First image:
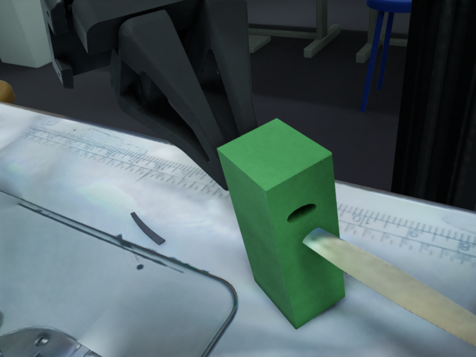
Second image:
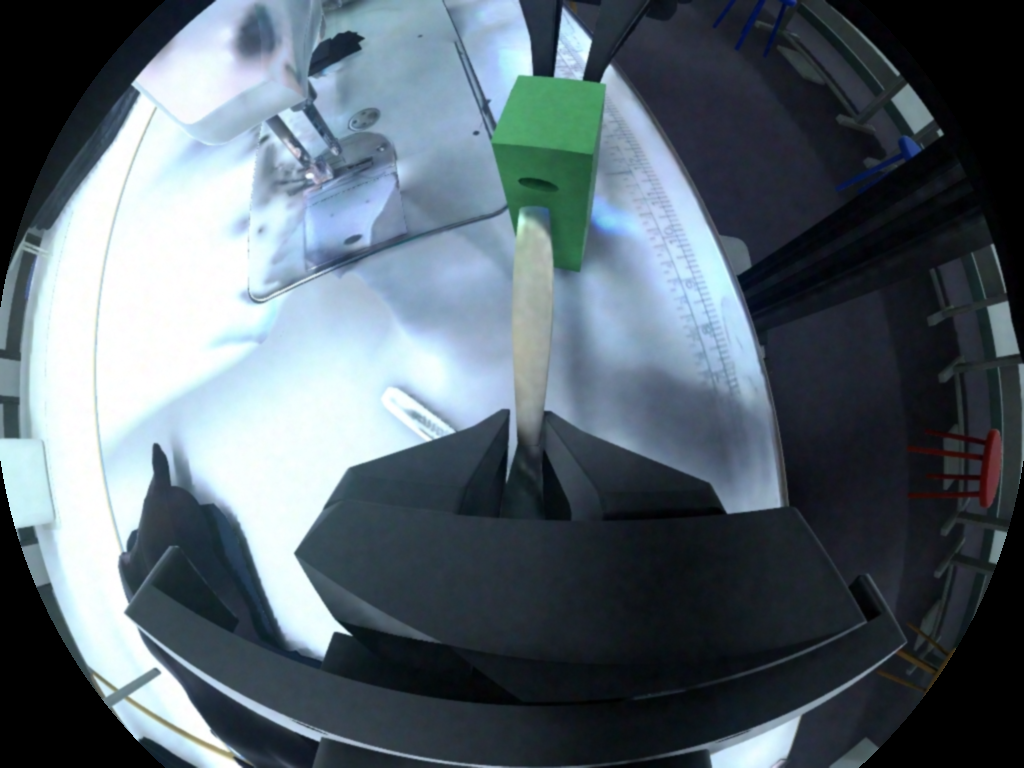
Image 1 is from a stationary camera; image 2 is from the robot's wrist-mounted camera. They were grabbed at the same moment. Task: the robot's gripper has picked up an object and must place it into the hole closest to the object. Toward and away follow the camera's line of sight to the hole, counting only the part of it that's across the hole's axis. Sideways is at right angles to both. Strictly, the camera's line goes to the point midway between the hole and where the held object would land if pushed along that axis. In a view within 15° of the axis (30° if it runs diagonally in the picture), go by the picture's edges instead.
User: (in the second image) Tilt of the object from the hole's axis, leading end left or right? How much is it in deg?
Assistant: left, 12°

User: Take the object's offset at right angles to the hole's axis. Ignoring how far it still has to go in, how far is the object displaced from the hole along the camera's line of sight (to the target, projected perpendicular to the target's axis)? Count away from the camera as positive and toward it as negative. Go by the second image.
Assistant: +7 mm

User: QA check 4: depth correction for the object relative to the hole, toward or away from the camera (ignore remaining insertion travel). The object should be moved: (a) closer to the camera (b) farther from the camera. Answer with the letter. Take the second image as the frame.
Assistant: a

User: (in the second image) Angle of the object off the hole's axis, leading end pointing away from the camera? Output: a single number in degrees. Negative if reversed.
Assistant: +1

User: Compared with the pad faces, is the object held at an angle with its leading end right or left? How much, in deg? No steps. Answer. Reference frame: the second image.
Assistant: left, 1°
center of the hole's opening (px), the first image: (302,213)
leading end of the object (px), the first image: (311,235)
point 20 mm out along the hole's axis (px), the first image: (337,243)
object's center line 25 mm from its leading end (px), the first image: (367,268)
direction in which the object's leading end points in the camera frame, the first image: [-0.66, -0.37, 0.65]
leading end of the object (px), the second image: (534,209)
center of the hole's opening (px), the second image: (538,184)
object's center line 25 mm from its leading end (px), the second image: (533,276)
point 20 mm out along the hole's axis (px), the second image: (524,235)
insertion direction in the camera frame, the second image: [0.24, -0.97, 0.07]
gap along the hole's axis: 5 mm
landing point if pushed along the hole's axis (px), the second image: (537,197)
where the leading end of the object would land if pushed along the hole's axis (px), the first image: (302,227)

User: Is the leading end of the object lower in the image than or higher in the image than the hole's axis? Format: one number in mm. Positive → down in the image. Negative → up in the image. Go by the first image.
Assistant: +4
